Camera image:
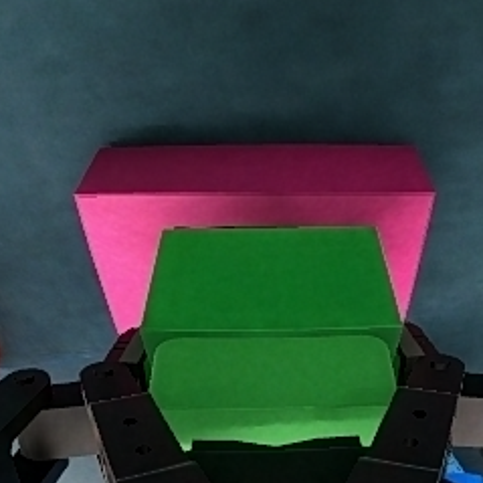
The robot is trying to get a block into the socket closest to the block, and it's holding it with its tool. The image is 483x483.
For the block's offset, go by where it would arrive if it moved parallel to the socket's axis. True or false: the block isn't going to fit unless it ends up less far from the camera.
False

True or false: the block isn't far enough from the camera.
True

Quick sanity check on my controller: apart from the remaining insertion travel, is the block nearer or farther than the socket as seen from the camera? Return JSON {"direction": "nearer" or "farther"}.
{"direction": "nearer"}
